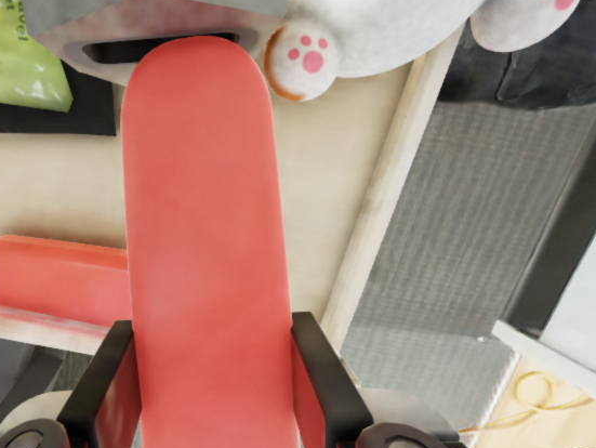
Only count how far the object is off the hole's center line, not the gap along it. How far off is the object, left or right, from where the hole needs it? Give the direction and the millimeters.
6.7 mm right
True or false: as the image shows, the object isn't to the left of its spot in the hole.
True
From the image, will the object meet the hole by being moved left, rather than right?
Yes
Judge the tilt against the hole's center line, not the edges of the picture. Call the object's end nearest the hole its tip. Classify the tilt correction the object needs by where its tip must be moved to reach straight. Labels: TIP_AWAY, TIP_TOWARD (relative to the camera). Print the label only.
TIP_TOWARD
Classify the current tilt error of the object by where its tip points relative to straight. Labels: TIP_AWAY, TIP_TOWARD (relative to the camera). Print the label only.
TIP_AWAY
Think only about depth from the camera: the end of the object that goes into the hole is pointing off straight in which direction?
Away from the camera
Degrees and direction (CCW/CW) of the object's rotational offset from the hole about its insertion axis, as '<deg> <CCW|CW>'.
6 CCW
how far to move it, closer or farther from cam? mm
farther, 2.6 mm
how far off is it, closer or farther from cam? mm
closer, 2.6 mm
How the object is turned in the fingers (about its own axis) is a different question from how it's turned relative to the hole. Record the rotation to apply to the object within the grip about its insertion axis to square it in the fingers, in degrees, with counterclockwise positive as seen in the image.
-2°
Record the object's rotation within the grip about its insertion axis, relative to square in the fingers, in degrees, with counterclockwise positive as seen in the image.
+2°
